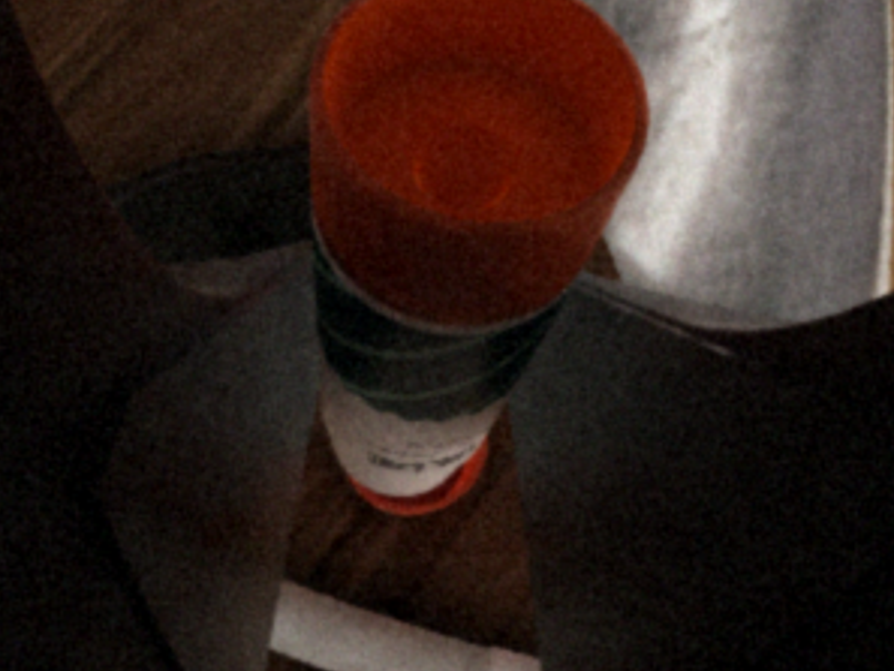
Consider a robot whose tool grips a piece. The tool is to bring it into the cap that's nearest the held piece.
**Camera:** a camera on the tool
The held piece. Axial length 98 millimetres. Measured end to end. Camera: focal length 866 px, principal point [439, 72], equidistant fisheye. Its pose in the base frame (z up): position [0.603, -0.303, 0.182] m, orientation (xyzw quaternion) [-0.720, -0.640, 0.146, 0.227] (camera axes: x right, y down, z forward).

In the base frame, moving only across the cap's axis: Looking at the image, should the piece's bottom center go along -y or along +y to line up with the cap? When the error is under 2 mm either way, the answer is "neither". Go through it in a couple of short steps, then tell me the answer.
Move right ≈ 2.7 mm, along [0.14, 0.99, 0.00]
Move toward the bottom of the picture ≈ 1.0 mm, along [0.99, -0.14, 0.00]
y: 2.7 × 0.99 + 1.0 × -0.14 = 2.5 mm
=> +y
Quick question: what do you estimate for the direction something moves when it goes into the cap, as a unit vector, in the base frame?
[0.00, 0.00, -1.00]
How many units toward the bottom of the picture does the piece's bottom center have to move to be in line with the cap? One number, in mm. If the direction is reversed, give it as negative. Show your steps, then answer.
Bottom at [399, 431], cap at [413, 439]
Gap along the axis ≈ 3.7 mm
Pushed straight in, it lands at [398, 433]
Its miss has a component of 5.5 px toward the top of the picture
Scale that way ≈ 5.46 px/mm
Offset = 5.5 / 5.46 = 1.0 mm
=> 1.0
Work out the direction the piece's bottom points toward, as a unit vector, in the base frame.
[0.14, -0.05, -0.99]
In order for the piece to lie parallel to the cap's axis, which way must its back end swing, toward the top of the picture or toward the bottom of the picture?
Down
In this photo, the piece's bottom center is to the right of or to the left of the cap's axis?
Left
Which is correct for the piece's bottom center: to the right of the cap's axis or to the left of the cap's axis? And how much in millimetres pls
Left, 2.7 mm
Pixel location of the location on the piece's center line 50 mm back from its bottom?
[425, 323]
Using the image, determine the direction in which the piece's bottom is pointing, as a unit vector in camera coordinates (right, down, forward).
[-0.11, 0.63, 0.77]
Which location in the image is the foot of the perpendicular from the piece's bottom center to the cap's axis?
[414, 437]
